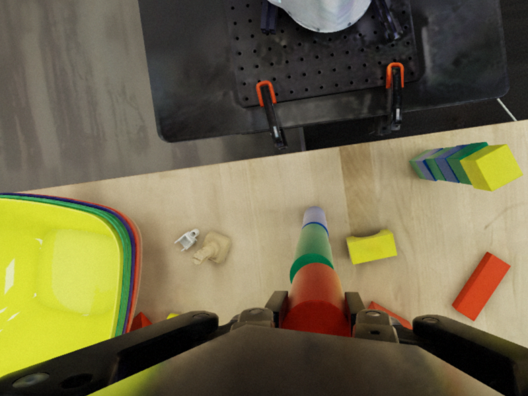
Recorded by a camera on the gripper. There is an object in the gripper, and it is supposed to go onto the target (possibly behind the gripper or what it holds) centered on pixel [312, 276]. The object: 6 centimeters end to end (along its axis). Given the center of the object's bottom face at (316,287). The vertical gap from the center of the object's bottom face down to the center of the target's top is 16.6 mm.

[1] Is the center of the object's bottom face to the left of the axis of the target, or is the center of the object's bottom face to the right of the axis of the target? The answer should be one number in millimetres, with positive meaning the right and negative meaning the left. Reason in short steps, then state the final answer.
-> Leading end at (316,287), target at (312,276)
Gap along the axis ≈ 16.6 mm
Pushed straight on, it lands at (316,277)
Its miss has a component of 4.3 px to the right
Scale that way ≈ 1.55 px/mm
Offset = 4.3 / 1.55 = 2.8 mm
Answer: +2.8

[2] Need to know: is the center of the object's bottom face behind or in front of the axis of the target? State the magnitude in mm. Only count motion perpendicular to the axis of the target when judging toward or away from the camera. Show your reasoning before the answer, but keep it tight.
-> Leading end at (316,287), target at (312,276)
Gap along the axis ≈ 16.6 mm
Pushed straight on, it lands at (316,277)
Its miss has a component of 0.8 px away from the viewer
Scale that way ≈ 1.54 px/mm
Offset = 0.8 / 1.54 = 0.5 mm
Answer: Behind, 0.5 mm

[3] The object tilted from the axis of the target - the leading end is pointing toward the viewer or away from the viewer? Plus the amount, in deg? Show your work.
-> If it were straight, the object would be seen about 22° from end-on
It's seen about 18° from end-on
Its rear end leans 22 - 18 = 4° toward the viewer, so its leading end points away from the viewer
Answer: Away, 4 degrees
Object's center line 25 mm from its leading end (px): (316,303)
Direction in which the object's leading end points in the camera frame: [0.02, 0.04, 1.00]
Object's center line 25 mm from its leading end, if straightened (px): (316,306)
